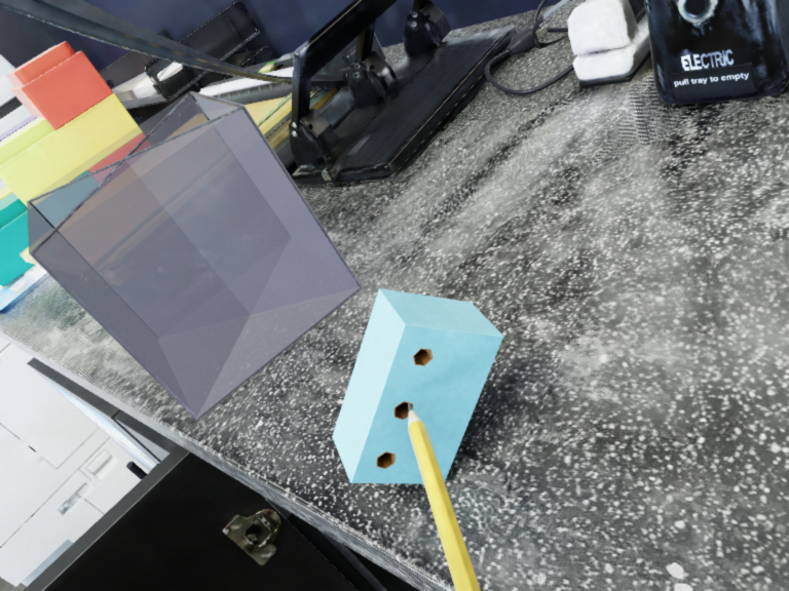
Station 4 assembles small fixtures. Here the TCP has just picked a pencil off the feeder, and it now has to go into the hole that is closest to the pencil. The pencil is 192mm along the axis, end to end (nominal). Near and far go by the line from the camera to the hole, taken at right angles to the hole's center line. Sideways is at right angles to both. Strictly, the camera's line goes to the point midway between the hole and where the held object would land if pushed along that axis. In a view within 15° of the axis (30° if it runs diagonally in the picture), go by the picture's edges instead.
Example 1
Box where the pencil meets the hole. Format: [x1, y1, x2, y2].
[360, 350, 470, 460]
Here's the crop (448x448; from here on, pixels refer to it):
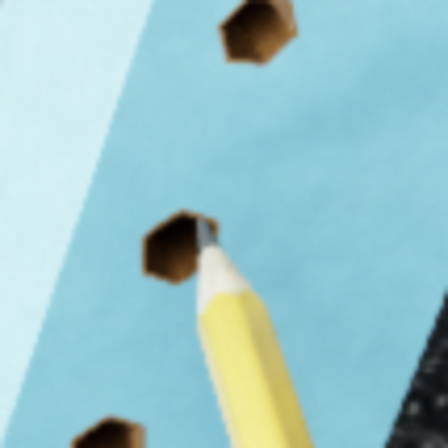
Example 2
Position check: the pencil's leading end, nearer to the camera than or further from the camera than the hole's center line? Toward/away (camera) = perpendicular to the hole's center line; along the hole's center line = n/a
nearer
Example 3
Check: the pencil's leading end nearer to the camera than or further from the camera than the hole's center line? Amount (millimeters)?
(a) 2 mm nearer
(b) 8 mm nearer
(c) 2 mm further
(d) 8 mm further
b
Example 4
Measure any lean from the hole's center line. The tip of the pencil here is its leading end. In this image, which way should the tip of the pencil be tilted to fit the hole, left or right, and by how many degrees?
Left, 9 degrees
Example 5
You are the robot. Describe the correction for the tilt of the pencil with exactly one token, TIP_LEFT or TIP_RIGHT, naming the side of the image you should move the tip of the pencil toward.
TIP_LEFT
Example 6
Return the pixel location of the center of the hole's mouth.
(180, 247)
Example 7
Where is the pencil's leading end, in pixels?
(200, 219)
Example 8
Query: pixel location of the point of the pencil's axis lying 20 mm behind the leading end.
(243, 352)
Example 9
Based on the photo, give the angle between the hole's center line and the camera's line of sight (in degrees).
42
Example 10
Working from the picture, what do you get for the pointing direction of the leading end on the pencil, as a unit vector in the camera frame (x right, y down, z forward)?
[-0.18, -0.50, 0.85]
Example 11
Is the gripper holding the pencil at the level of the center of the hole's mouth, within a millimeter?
no
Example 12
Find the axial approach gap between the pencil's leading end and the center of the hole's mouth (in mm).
7
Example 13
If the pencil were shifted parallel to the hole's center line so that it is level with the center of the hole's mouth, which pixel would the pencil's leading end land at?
(179, 184)
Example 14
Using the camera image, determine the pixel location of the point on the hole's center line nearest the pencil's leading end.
(201, 283)
